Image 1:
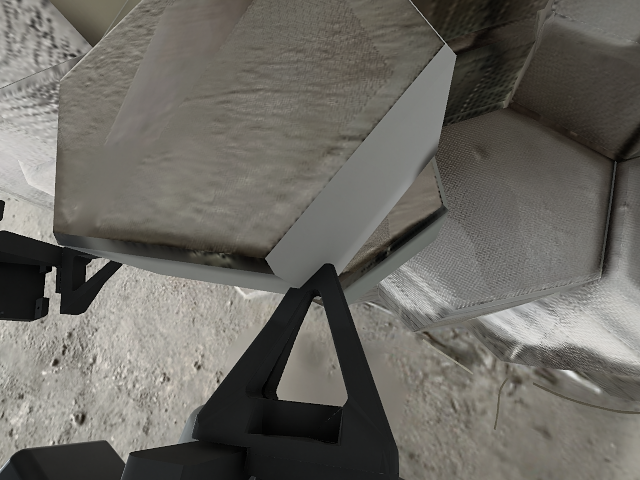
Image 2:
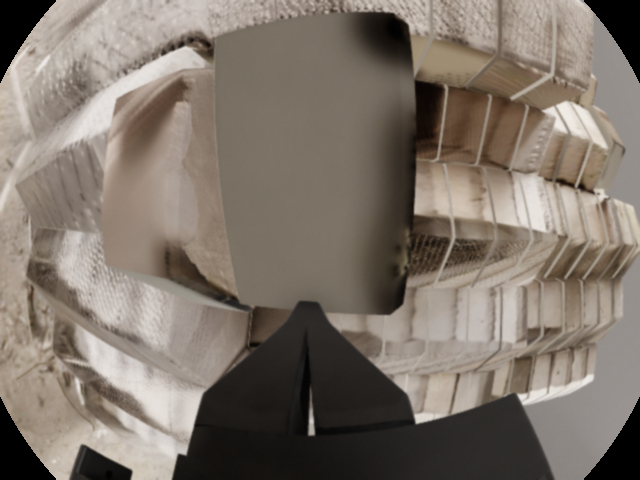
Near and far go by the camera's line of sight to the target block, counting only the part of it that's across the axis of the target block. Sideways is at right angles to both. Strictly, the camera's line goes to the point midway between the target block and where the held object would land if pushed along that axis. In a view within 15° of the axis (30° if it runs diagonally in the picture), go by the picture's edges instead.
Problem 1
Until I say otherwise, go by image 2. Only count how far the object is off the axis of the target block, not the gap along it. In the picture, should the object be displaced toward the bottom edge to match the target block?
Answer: Yes

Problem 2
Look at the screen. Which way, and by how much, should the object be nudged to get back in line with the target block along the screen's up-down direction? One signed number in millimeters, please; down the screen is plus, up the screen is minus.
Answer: +18.2 mm

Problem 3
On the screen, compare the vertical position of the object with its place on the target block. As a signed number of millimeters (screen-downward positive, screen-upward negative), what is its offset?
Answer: -18.2 mm

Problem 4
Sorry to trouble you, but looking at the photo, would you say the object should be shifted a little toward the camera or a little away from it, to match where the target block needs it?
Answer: away

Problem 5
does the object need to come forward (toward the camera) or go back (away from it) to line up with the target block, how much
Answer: back, 12.6 mm

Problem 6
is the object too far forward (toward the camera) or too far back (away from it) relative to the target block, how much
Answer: too far forward, 12.6 mm

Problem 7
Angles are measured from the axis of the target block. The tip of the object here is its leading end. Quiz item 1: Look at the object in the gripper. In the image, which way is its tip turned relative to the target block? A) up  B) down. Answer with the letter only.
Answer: B
